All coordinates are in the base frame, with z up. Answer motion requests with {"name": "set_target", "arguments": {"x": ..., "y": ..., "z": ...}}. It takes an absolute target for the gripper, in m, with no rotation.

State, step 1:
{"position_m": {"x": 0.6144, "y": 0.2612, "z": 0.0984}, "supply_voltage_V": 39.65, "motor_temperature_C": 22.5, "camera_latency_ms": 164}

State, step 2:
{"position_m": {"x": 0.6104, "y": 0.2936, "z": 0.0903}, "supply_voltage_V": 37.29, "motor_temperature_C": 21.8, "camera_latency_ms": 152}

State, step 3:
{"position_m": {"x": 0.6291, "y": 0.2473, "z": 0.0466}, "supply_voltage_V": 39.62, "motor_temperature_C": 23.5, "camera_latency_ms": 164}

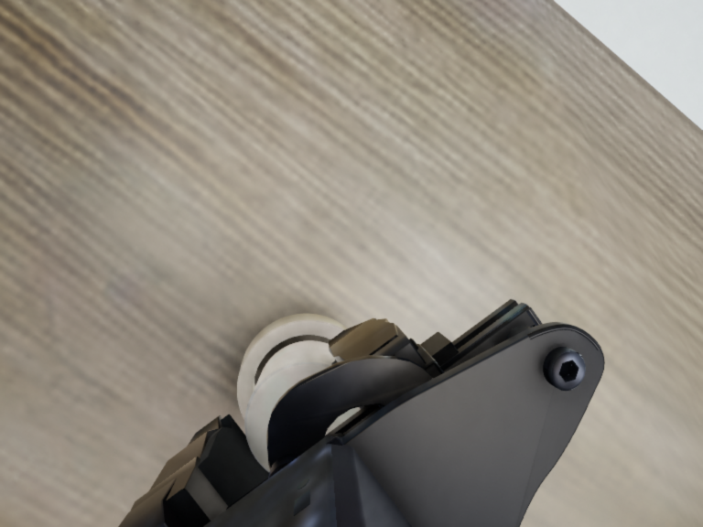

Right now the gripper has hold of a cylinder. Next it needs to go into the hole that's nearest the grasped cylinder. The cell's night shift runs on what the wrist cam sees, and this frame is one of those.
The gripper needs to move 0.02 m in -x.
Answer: {"name": "set_target", "arguments": {"x": 0.6091, "y": 0.2473, "z": 0.0466}}

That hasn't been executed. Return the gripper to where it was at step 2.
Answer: {"name": "set_target", "arguments": {"x": 0.6104, "y": 0.2936, "z": 0.0903}}

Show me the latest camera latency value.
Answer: 164 ms
